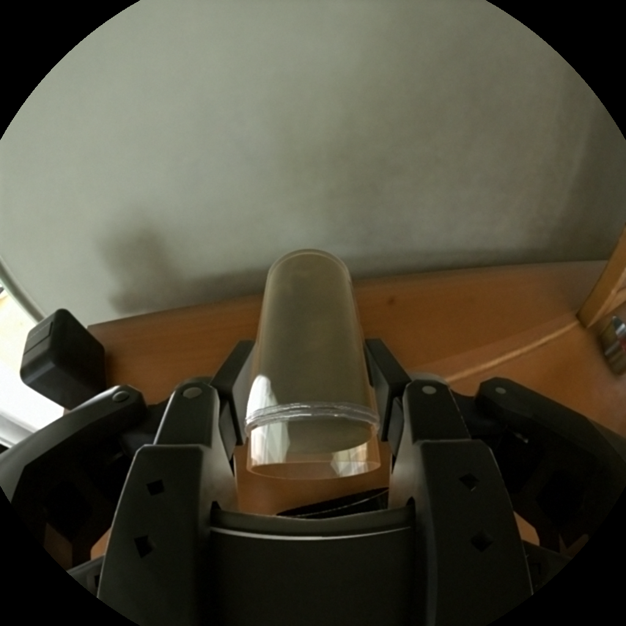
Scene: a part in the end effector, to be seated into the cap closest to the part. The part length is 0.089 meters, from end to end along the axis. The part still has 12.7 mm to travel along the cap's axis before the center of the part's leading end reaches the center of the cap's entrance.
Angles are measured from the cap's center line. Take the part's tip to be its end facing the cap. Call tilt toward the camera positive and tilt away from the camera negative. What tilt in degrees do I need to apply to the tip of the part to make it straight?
-6°
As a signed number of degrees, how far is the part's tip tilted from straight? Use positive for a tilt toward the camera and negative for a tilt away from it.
+6°
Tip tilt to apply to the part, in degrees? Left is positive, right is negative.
-11°
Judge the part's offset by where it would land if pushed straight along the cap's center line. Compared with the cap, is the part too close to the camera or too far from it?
Too close
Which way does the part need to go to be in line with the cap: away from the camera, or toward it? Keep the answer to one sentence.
It needs to go away from the camera.
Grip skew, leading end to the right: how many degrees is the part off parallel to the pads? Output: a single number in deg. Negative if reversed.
0
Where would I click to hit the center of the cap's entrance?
[333, 503]
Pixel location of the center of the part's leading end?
[313, 472]
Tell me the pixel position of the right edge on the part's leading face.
[379, 466]
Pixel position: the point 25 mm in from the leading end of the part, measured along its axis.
[311, 400]
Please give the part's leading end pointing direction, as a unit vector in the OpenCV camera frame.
[0.03, 0.71, -0.71]
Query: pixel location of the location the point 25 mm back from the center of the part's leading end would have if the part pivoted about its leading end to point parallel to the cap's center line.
[296, 399]
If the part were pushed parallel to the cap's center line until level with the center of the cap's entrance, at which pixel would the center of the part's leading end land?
[323, 511]
